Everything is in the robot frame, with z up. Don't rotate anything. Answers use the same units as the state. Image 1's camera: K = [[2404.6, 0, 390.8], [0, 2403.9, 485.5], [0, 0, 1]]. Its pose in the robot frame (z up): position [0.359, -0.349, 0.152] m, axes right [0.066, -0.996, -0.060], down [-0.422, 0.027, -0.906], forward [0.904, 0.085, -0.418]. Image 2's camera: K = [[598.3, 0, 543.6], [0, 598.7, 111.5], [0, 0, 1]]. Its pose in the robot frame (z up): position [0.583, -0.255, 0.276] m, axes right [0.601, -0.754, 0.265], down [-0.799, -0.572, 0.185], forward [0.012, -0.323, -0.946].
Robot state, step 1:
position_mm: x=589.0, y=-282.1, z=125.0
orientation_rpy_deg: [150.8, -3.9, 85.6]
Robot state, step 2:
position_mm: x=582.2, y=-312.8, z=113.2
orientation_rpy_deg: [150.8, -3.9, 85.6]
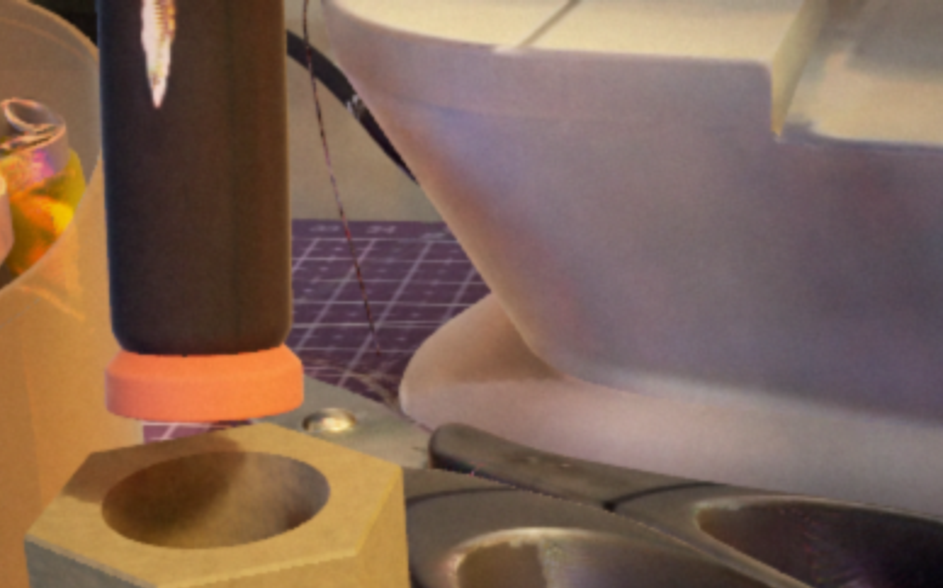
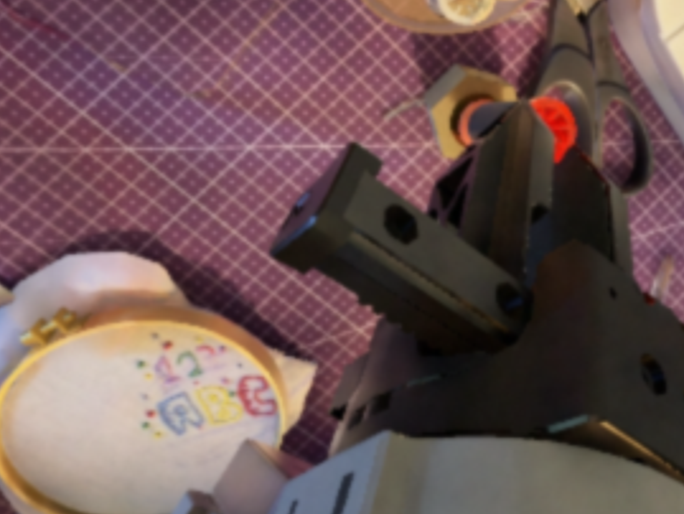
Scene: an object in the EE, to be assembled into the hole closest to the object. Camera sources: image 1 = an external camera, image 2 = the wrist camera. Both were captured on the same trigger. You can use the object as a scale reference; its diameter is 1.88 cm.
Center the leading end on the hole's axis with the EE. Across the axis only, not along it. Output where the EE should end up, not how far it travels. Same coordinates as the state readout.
x=581.9, y=-313.0, z=113.2
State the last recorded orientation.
[150.8, -3.9, 85.6]
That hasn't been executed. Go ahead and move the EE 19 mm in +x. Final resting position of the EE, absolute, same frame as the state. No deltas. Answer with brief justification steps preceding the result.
Now at x=582.2, y=-312.8, z=113.2
Move by x=19.0, y=0.0, z=0.0
x: 582.2 + 19.0 = 601.2
y: -312.8 + 0.0 = -312.8
z: 113.2 + 0.0 = 113.2
Final answer: x=601.2, y=-312.8, z=113.2
